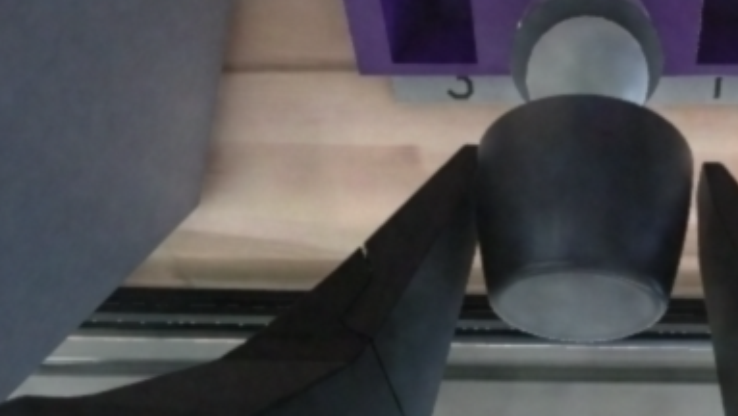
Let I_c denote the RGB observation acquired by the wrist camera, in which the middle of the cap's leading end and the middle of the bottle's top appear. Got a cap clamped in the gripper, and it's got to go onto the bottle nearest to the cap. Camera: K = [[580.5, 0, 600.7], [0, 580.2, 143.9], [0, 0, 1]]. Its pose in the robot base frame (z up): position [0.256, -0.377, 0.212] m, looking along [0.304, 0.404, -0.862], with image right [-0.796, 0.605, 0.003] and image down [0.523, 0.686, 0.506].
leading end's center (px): (585, 169)
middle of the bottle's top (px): (586, 106)
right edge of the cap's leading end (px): (692, 174)
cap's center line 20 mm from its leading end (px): (580, 253)
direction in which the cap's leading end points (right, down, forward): [0.03, -0.76, 0.65]
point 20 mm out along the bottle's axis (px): (585, 146)
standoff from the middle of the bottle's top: 29.1 mm
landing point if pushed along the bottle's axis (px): (587, 106)
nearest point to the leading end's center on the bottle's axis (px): (584, 168)
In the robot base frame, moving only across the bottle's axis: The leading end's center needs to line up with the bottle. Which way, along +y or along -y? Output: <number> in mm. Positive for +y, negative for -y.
-0.3
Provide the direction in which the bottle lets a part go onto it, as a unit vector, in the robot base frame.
[0.00, 0.00, -1.00]
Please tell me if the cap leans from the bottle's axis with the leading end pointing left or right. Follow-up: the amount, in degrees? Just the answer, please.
1° right
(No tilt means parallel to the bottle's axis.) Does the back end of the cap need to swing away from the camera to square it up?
No
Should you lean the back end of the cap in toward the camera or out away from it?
toward
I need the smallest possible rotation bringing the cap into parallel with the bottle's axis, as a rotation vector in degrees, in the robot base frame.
[14, -13, 0]
